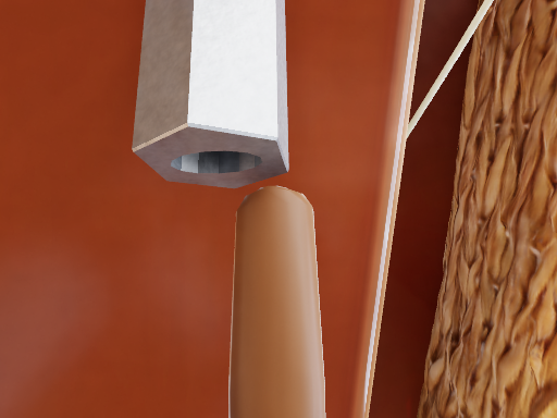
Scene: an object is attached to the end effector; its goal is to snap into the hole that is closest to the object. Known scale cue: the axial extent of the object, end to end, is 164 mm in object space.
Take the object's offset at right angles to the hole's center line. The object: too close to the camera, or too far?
Too far

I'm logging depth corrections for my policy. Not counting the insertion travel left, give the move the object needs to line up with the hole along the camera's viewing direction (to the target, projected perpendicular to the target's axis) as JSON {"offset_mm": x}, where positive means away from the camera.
{"offset_mm": -6}

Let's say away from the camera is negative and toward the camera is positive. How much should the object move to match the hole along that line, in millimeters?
+6 mm

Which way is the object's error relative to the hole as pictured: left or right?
Right

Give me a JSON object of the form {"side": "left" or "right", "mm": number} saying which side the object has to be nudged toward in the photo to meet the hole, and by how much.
{"side": "left", "mm": 12}
